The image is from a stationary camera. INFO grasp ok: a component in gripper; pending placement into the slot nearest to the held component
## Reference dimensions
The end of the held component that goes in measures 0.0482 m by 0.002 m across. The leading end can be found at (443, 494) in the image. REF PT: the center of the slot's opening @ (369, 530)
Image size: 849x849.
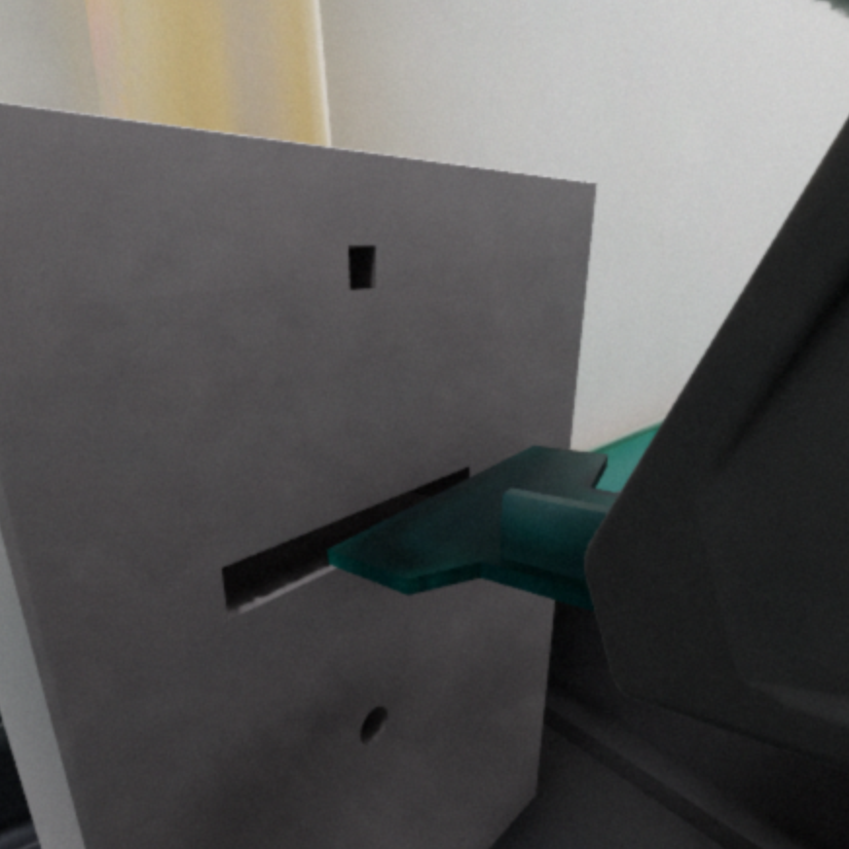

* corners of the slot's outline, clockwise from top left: (221, 568), (470, 466), (468, 504), (228, 620)
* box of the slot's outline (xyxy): [221, 466, 470, 620]
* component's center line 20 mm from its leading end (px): (588, 527)
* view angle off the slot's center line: 52 degrees
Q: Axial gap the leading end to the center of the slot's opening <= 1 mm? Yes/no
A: no
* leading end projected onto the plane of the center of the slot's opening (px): (395, 484)
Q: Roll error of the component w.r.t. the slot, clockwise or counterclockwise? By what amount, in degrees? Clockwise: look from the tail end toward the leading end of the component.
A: counterclockwise, 3 degrees
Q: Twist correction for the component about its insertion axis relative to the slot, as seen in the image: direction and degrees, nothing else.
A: clockwise 3°
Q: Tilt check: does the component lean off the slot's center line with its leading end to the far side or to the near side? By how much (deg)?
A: near side, 1 degree
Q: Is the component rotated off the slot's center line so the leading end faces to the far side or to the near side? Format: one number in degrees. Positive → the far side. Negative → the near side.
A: -1
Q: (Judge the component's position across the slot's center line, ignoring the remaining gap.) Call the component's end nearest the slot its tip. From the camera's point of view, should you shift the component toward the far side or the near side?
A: The near side
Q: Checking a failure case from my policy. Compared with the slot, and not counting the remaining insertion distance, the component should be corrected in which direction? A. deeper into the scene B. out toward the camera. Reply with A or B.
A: B
